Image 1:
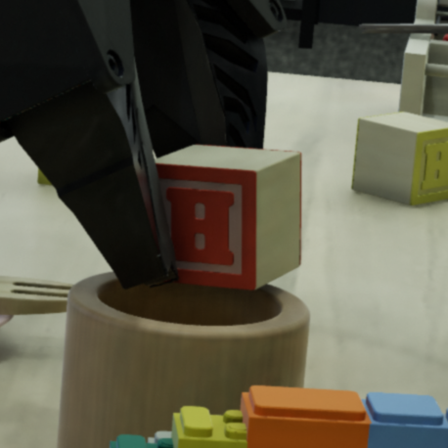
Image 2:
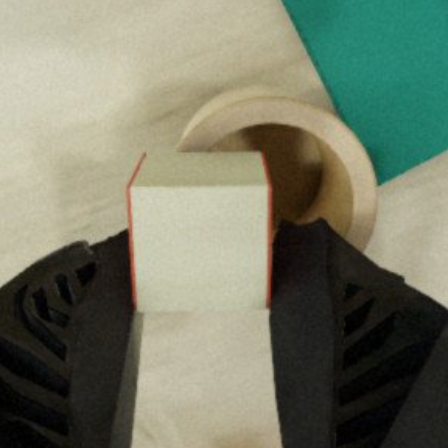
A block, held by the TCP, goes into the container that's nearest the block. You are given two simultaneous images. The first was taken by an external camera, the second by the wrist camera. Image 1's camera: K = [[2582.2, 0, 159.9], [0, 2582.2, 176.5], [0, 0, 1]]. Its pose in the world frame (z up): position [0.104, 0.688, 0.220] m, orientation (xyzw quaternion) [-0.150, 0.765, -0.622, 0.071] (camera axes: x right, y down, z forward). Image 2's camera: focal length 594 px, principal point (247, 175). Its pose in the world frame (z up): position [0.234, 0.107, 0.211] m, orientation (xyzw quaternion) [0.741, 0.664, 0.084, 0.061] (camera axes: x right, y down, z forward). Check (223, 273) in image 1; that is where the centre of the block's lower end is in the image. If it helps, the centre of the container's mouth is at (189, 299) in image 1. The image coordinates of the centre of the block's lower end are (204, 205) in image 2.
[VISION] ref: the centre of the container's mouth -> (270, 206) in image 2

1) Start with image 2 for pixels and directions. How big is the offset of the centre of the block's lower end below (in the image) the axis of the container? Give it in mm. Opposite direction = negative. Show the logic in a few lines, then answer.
Leading end at (204, 205), container at (270, 206)
Gap along the axis ≈ 3.1 mm
Pushed straight in, it lands at (205, 202)
Its miss has a component of 4.3 px toward the top of the picture
Scale that way ≈ 3.65 px/mm
Offset = 4.3 / 3.65 = 1.2 mm
Answer: -1.2

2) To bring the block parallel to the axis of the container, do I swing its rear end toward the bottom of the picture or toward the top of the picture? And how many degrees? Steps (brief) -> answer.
Leading end at (204, 205)
20 mm back along its center line: (202, 235)
If it were straight, that would be at (202, 227)
The difference has a component of 7.6 px toward the bottom of the picture
At about 4.22 px/mm, that's 7.6 / 4.22 = 1.8 mm
Its rear end leans asin(1.8 / 20) = 5° that way, so its leading end points toward the top of the picture
Answer: up, 5°

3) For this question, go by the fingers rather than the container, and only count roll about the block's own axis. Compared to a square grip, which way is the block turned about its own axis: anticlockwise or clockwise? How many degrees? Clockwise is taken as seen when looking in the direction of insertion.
clockwise, 1°
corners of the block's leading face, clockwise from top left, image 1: (144, 280), (194, 256), (301, 266), (255, 290)
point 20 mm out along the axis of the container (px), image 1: (196, 218)
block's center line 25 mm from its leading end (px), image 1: (224, 172)
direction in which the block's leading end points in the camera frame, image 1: [0.00, 0.98, 0.18]
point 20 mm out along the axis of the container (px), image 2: (277, 227)
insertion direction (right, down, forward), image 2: [-0.04, -0.20, 0.98]
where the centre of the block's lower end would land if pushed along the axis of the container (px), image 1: (222, 285)

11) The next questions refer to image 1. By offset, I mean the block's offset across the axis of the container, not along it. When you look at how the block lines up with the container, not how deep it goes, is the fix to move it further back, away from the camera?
No

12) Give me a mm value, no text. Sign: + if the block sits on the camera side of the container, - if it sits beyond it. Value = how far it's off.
-15.7
